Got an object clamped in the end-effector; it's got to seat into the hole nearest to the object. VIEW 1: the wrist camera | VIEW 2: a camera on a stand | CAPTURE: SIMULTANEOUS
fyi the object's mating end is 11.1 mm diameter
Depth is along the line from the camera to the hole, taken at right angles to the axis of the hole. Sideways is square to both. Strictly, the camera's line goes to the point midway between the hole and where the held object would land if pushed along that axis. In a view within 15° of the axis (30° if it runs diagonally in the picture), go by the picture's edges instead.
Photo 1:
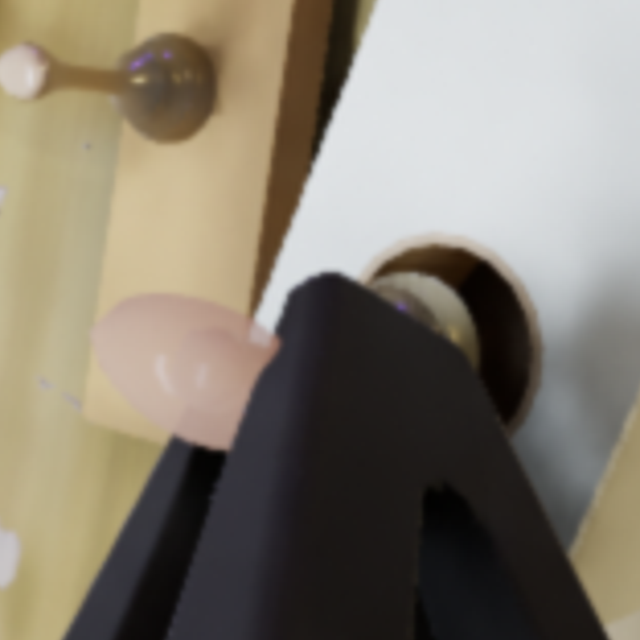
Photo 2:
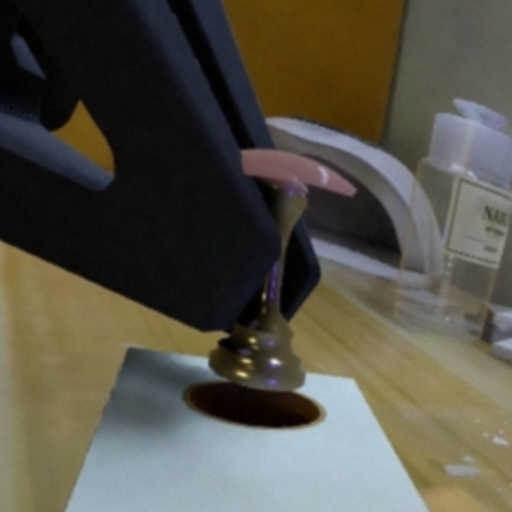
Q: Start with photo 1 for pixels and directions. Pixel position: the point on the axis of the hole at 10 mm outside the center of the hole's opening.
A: (367, 357)
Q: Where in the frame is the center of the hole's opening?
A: (436, 350)
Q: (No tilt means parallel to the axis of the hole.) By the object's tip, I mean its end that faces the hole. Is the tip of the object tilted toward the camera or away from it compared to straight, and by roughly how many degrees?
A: Toward the camera, 4°
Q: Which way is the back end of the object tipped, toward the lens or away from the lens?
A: Away from the lens
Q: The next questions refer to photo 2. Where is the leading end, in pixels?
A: (257, 376)
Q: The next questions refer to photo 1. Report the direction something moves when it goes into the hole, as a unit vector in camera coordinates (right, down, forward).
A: [0.54, 0.03, 0.84]
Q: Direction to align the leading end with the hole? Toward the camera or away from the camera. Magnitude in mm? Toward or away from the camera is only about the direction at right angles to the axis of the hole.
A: 0 mm
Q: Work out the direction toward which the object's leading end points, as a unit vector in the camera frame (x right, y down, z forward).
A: [0.60, 0.02, 0.80]
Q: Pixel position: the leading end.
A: (415, 351)
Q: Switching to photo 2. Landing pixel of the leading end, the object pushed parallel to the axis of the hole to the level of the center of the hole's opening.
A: (256, 403)
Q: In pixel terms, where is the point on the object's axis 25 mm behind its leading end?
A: (285, 165)
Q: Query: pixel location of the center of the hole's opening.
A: (258, 403)
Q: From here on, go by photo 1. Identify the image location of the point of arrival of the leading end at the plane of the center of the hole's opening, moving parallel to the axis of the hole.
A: (441, 349)
